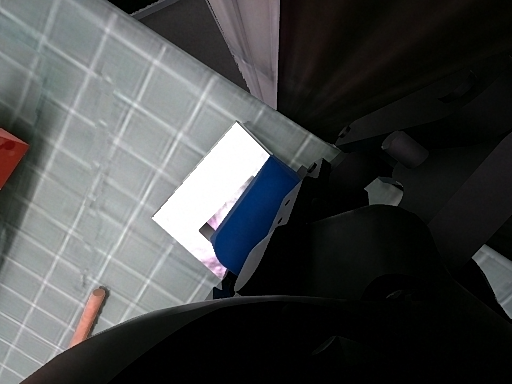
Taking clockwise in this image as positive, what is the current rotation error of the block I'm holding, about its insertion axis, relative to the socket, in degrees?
-8°
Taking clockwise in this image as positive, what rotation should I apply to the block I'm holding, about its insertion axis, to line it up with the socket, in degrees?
+8°
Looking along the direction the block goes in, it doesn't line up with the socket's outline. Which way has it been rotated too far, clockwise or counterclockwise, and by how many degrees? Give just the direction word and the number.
counterclockwise 8
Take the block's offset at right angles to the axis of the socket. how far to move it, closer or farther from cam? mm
farther, 20.0 mm
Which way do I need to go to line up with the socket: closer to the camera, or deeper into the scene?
Deeper into the scene.
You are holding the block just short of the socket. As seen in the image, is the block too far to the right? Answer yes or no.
Yes
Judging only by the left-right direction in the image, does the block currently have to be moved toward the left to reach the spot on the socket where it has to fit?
Yes
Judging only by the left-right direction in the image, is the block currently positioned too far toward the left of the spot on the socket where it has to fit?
No
